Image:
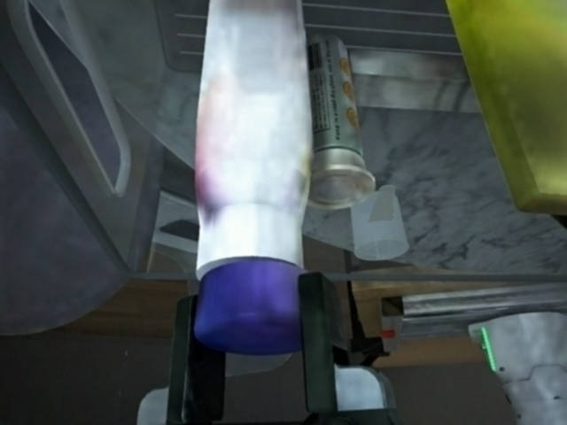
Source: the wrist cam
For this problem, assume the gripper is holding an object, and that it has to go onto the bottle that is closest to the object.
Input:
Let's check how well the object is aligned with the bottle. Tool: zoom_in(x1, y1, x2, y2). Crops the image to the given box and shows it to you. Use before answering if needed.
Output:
zoom_in(130, 190, 350, 410)
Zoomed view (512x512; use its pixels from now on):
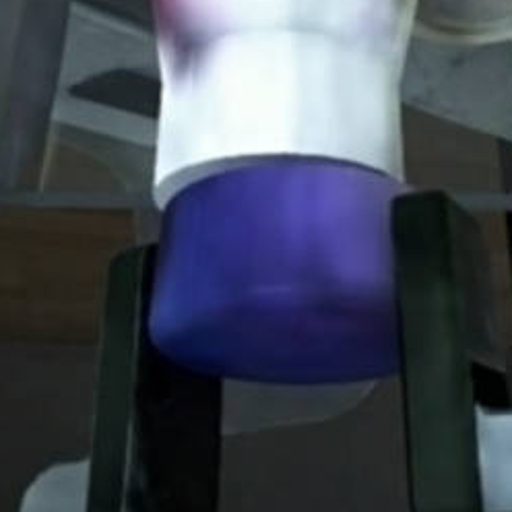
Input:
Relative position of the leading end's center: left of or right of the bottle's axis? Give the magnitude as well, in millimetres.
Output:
Right, 3 mm
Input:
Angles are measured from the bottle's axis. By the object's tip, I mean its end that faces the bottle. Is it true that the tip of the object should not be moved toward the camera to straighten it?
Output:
No
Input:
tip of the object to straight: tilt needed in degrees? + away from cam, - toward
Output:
-5°
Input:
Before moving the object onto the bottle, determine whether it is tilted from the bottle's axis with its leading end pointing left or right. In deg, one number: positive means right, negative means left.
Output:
+2
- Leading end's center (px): [301, 222]
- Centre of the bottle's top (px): [280, 200]
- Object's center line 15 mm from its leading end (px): [297, 326]
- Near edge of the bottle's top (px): [279, 152]
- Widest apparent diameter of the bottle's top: 251 px
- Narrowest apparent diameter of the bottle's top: 85 px
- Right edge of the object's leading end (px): [438, 226]
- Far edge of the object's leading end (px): [299, 272]
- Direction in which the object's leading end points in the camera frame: [0.00, -0.83, 0.56]
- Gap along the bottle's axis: 3 mm
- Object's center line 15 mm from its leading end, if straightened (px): [301, 329]
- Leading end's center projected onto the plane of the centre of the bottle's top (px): [301, 201]
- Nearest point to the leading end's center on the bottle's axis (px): [279, 221]
